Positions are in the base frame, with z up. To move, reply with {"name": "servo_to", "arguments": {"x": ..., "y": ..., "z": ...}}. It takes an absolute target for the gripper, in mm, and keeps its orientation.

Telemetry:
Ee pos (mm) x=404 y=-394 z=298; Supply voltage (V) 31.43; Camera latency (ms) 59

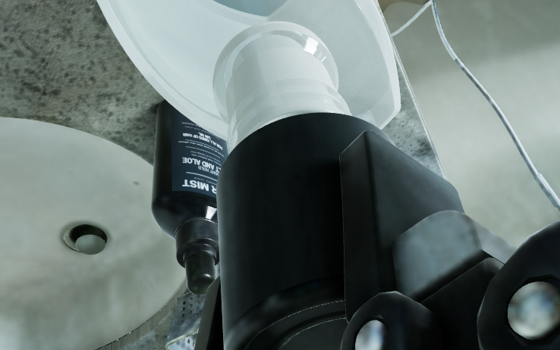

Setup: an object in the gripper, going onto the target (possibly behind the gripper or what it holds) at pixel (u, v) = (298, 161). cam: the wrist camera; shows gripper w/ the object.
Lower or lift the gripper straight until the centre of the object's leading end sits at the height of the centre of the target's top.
{"name": "servo_to", "arguments": {"x": 404, "y": -394, "z": 273}}
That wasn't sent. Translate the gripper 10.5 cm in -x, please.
{"name": "servo_to", "arguments": {"x": 299, "y": -394, "z": 298}}
